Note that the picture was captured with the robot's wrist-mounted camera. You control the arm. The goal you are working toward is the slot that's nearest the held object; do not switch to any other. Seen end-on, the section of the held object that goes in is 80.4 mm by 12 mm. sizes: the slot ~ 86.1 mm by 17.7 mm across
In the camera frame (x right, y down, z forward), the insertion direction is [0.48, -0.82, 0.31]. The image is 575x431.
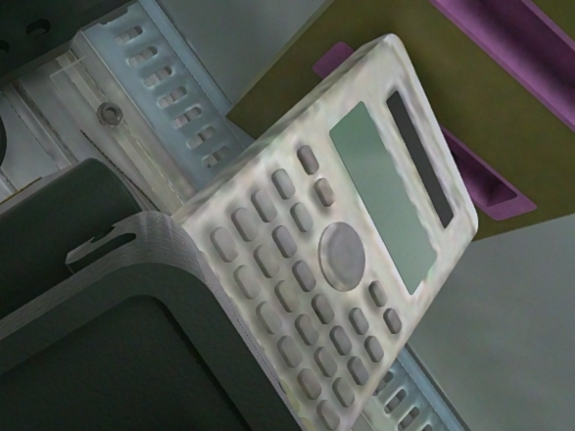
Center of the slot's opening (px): (425, 138)
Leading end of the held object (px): (427, 135)
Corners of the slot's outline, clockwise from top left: (330, 80), (356, 57), (519, 196), (484, 208)
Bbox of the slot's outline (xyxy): [330, 57, 519, 208]
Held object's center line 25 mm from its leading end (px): (399, 169)
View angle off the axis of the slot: 51°
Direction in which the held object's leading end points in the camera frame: [0.59, -0.60, 0.54]
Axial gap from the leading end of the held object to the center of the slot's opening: 11.0 mm
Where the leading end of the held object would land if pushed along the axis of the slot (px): (438, 113)
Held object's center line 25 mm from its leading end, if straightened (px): (401, 188)
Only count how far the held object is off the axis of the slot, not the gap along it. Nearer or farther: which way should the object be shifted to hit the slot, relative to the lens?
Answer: Farther
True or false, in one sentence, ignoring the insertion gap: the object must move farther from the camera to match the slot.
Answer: True, it must move farther from the camera.
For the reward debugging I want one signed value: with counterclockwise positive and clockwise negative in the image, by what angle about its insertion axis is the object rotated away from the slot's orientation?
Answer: -16°
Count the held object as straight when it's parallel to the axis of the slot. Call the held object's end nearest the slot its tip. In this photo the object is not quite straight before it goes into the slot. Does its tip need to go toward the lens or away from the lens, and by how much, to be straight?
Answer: Toward the lens, 18°
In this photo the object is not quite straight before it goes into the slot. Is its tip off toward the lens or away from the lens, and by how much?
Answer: Away from the lens, 18°
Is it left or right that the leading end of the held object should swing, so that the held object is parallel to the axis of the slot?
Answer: Left
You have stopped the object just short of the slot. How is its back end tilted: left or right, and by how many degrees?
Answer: Left, 8°
